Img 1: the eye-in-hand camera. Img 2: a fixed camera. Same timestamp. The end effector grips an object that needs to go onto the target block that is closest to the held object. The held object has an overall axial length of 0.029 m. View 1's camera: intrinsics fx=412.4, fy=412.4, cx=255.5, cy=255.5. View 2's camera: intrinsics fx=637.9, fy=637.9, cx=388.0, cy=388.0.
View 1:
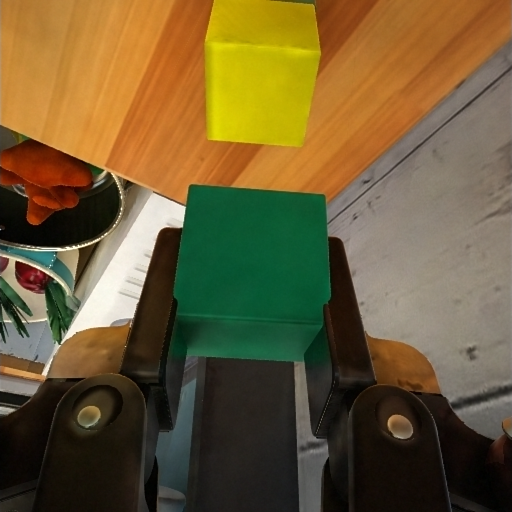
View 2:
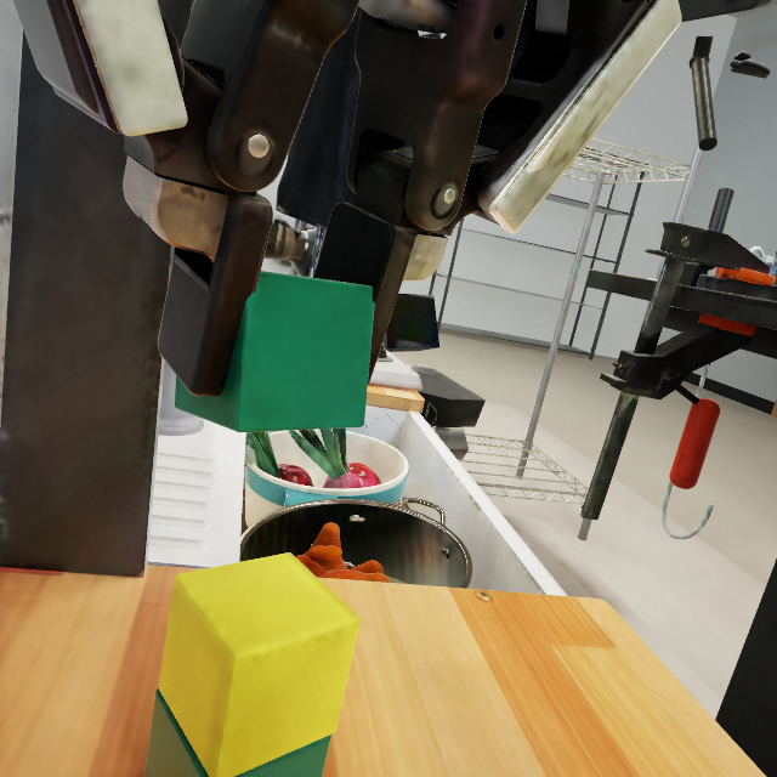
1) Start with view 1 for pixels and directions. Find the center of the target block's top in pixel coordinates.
(258, 100)
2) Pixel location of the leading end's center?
(253, 224)
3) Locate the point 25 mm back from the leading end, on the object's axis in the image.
(248, 323)
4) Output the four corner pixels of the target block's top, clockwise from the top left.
(203, 41), (322, 52), (302, 148), (206, 140)
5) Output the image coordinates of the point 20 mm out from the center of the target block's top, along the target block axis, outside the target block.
(256, 146)
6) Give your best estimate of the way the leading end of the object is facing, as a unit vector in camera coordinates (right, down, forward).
[0.04, -0.88, 0.46]
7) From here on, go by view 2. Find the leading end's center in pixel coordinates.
(268, 417)
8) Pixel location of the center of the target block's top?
(267, 595)
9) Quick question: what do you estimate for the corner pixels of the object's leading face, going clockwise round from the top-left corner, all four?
(173, 408), (290, 406), (365, 427), (238, 433)
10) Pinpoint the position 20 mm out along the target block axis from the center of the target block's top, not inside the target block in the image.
(283, 509)
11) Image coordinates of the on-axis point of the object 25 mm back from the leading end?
(276, 298)
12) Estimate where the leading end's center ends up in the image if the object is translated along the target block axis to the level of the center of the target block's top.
(242, 570)
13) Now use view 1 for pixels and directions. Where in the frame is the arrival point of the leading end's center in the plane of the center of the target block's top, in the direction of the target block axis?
(257, 133)
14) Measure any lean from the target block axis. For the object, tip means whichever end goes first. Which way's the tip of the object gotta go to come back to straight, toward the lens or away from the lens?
Away
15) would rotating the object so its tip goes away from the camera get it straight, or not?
yes
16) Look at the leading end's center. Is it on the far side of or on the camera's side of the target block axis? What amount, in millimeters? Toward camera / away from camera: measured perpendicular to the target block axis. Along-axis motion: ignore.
far side, 11 mm
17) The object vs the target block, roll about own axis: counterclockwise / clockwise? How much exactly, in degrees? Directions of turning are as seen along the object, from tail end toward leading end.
clockwise, 0.2°
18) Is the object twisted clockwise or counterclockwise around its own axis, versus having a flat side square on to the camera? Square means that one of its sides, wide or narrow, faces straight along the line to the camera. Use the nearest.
clockwise
